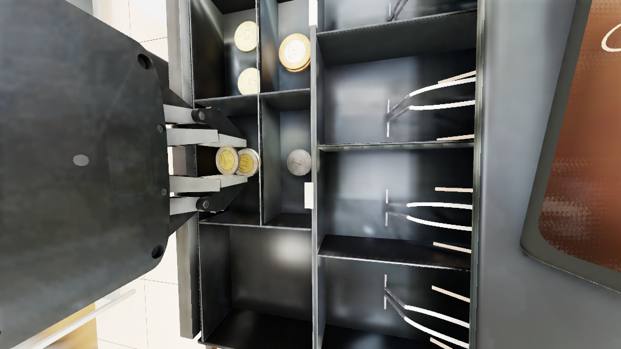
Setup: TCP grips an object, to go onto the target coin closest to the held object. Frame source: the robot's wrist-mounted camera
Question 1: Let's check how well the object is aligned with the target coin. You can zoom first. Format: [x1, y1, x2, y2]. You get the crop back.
[190, 110, 290, 210]
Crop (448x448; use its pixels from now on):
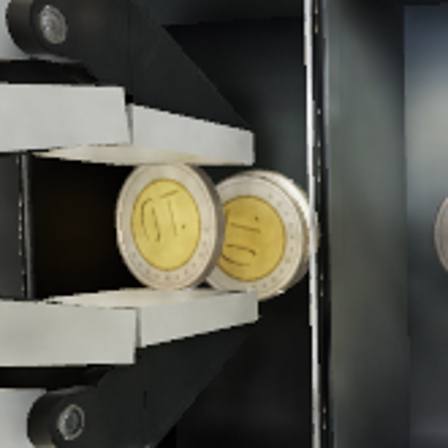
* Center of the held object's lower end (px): (172, 224)
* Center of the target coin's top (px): (246, 238)
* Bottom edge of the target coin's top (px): (245, 302)
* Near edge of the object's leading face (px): (225, 226)
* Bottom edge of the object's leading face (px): (173, 292)
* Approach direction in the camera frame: [0.21, -0.05, 0.98]
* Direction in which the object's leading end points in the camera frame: [0.38, -0.07, 0.92]
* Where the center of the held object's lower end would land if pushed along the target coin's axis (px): (208, 226)
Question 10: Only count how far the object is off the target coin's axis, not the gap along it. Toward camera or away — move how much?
8.9 mm toward the camera.
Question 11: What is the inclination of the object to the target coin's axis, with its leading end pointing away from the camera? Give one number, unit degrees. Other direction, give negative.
-10
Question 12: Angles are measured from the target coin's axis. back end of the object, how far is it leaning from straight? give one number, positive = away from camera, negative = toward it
+10°
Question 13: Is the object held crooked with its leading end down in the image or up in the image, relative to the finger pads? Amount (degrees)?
Can't tell exactly from this view: probably between 10 degrees up and 53 degrees down. I'd look again from closer, or from another side.
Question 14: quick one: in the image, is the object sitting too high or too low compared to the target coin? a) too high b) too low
a
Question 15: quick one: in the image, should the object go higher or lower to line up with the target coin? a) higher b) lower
b
